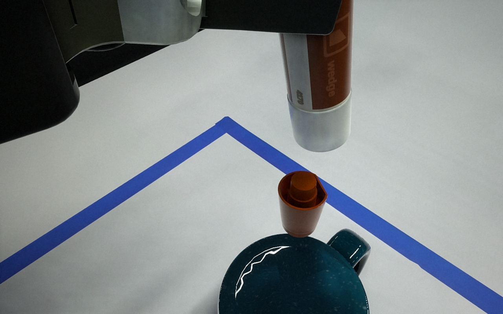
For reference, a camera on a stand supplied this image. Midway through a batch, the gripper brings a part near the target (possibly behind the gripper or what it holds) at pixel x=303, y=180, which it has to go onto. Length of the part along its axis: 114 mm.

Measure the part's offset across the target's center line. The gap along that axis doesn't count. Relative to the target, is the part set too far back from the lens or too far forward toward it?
Too far back from the lens, 1.9 mm.
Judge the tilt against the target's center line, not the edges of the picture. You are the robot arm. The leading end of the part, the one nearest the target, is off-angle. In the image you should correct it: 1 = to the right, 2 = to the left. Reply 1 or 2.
2
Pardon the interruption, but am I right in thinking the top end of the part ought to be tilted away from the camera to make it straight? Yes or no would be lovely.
Yes
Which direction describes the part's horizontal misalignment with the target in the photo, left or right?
Right
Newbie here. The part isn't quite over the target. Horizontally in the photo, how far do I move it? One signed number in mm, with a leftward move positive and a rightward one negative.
+3.6 mm
